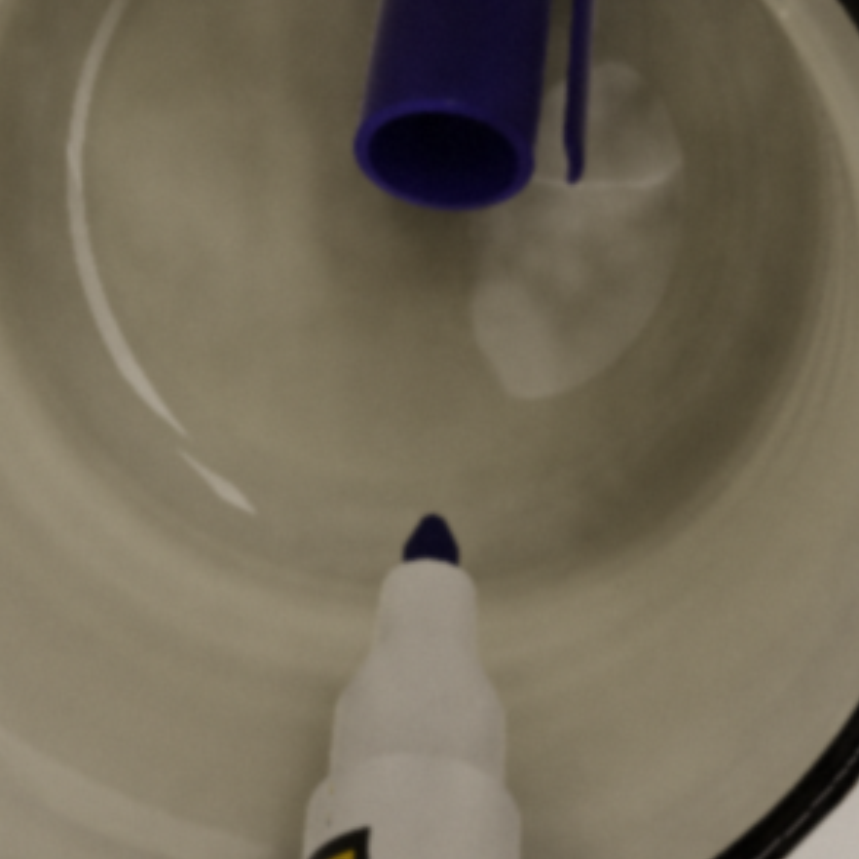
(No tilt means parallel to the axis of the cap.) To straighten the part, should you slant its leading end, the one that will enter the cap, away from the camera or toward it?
toward

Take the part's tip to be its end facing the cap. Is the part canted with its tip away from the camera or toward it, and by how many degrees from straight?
Tip away from the camera, 13.8°

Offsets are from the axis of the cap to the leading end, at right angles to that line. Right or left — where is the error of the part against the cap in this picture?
Right

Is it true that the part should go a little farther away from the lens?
No

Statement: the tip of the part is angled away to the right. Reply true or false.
false

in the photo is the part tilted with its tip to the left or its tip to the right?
left

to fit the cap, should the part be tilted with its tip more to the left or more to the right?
right
